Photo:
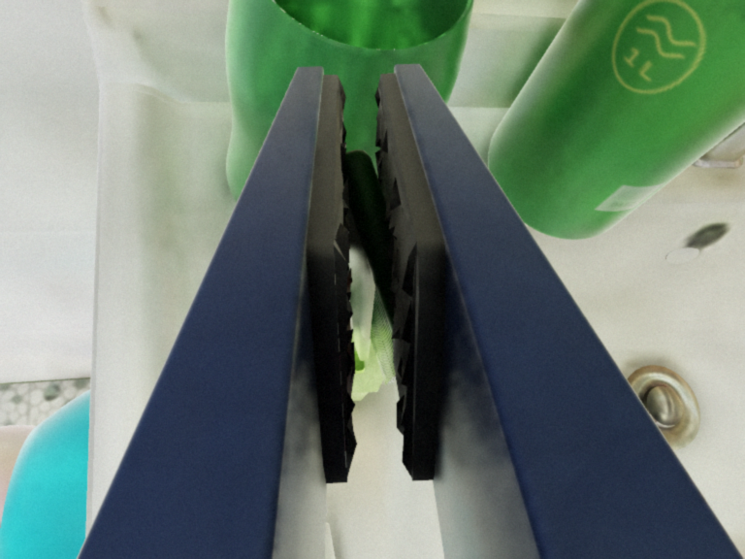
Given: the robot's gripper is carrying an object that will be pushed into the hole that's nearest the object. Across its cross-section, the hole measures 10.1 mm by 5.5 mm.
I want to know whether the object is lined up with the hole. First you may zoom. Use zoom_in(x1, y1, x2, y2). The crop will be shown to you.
zoom_in(300, 310, 400, 410)
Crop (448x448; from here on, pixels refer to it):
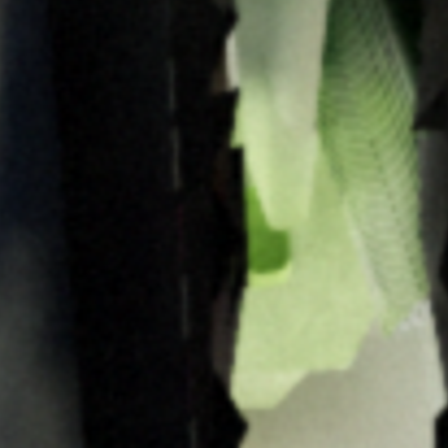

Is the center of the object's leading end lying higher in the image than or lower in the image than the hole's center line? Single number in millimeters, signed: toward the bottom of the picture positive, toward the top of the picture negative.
-5

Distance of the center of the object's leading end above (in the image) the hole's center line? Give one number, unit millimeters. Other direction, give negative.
5

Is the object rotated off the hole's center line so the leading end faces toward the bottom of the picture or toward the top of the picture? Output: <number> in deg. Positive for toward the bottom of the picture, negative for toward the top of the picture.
9

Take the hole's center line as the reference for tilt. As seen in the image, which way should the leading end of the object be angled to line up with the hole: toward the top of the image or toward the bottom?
top

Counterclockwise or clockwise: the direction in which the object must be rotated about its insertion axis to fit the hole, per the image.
clockwise

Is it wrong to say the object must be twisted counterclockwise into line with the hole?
Yes

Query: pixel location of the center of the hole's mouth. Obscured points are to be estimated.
(261, 236)

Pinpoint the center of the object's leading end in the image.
(278, 186)

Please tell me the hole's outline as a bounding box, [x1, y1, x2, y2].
[232, 185, 290, 287]

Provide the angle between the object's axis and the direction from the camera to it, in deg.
5

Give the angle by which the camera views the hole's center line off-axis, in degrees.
5

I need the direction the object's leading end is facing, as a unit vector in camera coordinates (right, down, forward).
[-0.02, 0.21, 0.98]

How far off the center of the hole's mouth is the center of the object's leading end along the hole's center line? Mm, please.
Can't tell exactly from nearly end-on: probably 0 to 10 mm. A look from the side would settle it.

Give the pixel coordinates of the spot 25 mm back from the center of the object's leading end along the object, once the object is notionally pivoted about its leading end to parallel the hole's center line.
(275, 204)

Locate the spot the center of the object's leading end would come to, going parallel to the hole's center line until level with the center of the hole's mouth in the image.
(278, 185)

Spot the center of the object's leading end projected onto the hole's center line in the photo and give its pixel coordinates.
(261, 237)

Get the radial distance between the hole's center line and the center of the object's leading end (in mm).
5
